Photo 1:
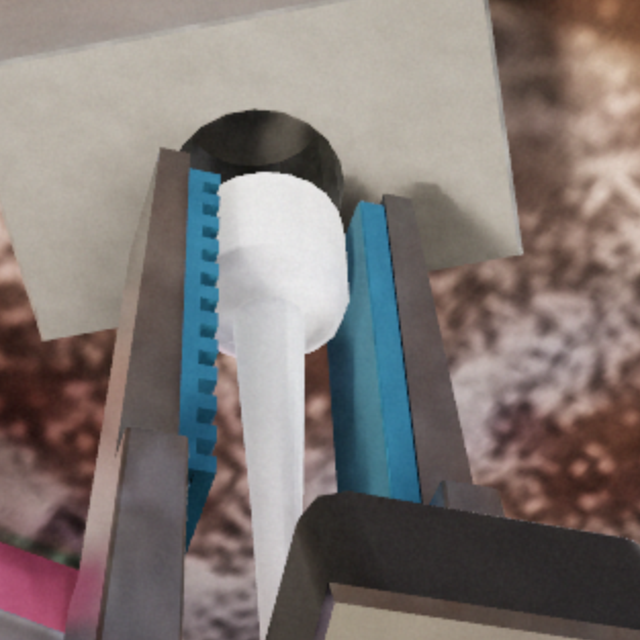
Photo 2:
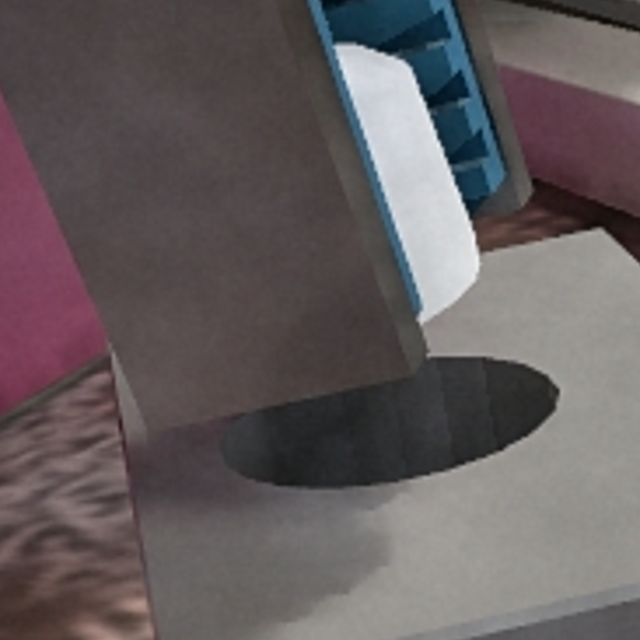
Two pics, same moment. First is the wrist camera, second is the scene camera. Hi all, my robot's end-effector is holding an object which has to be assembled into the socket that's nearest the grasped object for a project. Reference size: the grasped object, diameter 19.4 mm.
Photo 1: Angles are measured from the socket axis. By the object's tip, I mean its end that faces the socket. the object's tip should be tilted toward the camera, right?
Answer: no
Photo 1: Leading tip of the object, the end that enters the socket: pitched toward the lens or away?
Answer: Toward the lens
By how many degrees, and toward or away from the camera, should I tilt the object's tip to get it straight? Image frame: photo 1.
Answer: 10.2 degrees, away from the camera.
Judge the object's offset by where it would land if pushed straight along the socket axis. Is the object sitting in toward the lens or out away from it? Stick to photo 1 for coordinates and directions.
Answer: out
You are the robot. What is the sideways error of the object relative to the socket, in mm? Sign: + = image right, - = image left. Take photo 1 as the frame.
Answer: +1 mm
